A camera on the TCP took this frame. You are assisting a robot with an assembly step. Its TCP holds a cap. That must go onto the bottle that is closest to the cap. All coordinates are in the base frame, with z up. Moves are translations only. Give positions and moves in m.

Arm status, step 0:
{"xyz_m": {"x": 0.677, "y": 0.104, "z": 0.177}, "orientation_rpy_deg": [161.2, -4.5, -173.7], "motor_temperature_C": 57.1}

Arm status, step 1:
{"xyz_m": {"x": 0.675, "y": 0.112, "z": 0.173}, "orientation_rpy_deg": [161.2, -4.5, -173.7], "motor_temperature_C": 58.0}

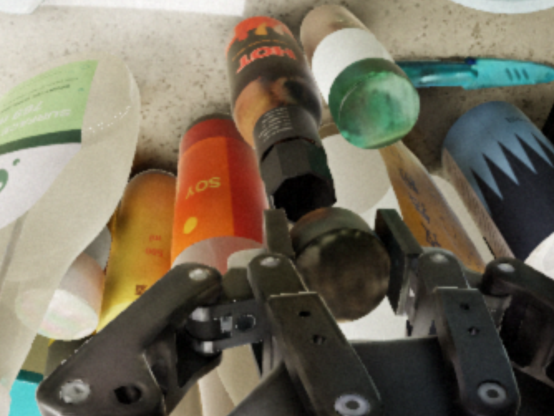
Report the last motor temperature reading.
58.0 C
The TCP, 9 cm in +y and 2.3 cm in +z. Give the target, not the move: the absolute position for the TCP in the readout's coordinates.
{"x": 0.675, "y": 0.202, "z": 0.196}
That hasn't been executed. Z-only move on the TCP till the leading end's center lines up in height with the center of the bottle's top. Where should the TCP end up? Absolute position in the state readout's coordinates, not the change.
{"x": 0.675, "y": 0.112, "z": 0.148}
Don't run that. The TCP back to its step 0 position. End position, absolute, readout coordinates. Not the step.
{"x": 0.677, "y": 0.104, "z": 0.177}
